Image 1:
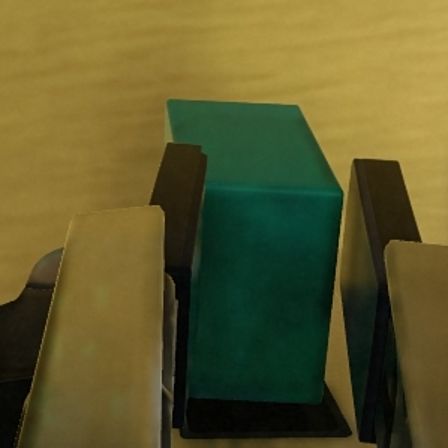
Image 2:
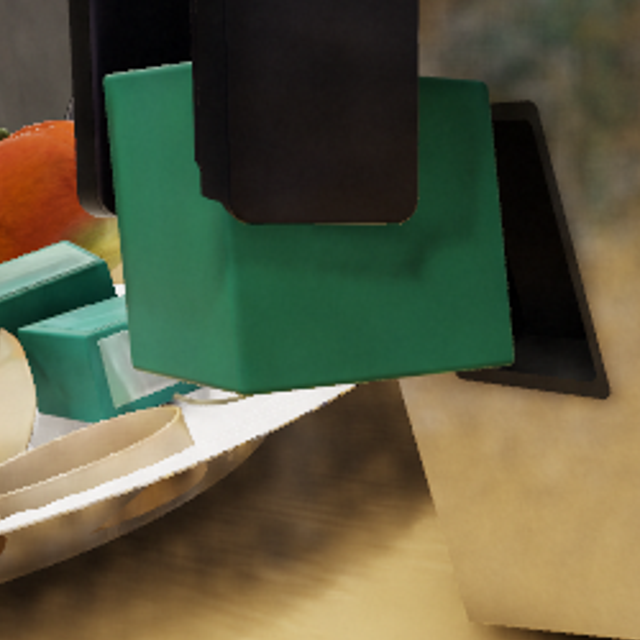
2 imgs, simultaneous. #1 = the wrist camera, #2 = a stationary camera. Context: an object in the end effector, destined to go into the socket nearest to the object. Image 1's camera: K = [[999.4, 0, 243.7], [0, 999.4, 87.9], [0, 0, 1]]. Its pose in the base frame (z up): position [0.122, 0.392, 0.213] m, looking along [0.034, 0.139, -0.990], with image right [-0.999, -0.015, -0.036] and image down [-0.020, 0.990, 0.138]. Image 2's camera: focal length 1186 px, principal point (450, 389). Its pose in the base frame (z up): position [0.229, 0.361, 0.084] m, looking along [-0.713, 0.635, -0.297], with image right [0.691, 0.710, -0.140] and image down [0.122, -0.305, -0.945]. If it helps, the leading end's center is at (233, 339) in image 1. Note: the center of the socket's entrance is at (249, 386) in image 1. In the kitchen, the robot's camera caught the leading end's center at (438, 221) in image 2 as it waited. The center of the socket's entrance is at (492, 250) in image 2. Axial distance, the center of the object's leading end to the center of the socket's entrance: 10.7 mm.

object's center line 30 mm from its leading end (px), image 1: (239, 168)
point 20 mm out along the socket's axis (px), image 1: (245, 269)
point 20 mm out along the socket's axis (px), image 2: (376, 292)
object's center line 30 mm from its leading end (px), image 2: (210, 216)
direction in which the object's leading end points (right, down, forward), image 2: [0.74, -0.08, 0.67]
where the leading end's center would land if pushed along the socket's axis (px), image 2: (498, 202)
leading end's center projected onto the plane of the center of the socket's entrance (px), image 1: (235, 402)

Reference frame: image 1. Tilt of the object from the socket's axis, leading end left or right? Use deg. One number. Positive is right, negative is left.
-3

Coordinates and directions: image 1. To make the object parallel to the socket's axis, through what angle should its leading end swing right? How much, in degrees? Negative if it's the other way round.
3

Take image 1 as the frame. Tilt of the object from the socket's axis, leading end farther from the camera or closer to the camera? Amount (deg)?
farther, 14°

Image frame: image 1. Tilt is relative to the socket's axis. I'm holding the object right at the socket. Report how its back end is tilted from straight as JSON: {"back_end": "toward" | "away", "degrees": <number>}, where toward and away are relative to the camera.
{"back_end": "toward", "degrees": 14}

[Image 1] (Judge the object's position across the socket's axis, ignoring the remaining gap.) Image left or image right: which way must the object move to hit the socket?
Image right

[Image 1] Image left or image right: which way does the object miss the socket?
Image left

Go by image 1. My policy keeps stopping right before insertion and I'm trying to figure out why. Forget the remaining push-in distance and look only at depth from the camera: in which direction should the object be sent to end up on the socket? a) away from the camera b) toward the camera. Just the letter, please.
a

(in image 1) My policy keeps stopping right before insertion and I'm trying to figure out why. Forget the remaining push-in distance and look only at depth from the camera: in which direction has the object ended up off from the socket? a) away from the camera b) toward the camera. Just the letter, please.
b

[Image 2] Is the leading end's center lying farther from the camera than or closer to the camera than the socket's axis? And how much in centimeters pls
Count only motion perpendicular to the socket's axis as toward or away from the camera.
closer, 0.35 cm
